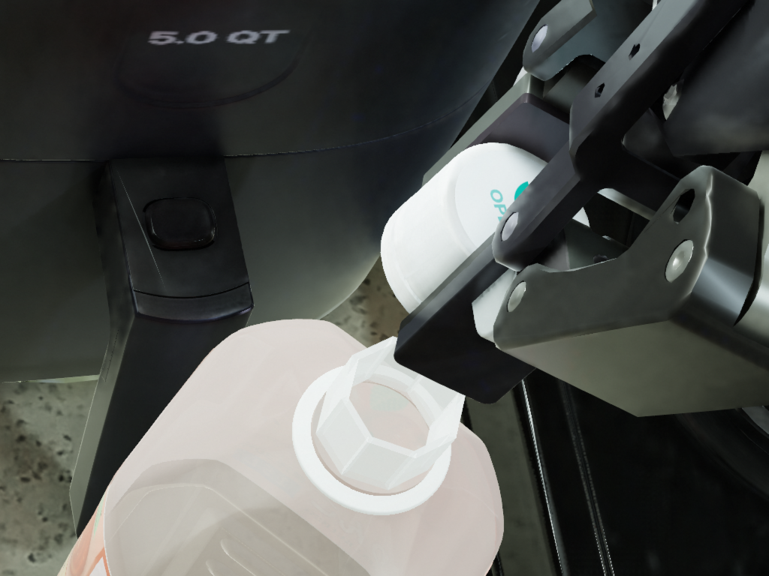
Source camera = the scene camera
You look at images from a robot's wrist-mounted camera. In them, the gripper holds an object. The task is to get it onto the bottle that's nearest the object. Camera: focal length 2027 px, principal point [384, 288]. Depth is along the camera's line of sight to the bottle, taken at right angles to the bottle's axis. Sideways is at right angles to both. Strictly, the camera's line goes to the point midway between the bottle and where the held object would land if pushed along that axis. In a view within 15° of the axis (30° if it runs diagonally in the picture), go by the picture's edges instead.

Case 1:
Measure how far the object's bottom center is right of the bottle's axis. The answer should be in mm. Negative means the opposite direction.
-6.7
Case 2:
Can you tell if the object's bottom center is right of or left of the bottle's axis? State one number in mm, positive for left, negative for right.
+6.7
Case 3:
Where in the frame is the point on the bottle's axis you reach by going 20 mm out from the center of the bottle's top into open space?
[438, 354]
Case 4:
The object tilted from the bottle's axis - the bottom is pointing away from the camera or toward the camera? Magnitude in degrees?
Toward, 11 degrees
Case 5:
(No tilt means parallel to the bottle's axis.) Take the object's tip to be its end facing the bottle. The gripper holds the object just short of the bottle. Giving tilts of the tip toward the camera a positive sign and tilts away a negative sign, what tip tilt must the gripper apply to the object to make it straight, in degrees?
-11°
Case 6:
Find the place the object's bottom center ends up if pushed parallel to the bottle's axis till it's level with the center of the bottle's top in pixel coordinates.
[396, 349]
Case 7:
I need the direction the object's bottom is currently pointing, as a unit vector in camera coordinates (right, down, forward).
[-0.48, 0.49, 0.73]
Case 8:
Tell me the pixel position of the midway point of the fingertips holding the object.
[452, 291]
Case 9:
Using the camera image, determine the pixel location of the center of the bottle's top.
[403, 396]
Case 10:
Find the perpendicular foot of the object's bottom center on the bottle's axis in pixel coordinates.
[464, 321]
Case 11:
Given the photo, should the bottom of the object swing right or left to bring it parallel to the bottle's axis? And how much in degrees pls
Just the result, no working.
Right, 5 degrees
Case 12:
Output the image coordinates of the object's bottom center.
[456, 272]
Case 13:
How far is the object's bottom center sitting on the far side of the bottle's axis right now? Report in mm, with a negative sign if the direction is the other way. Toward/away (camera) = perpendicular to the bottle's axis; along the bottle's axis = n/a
+7.1
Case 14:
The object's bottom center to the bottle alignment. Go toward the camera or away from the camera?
Toward
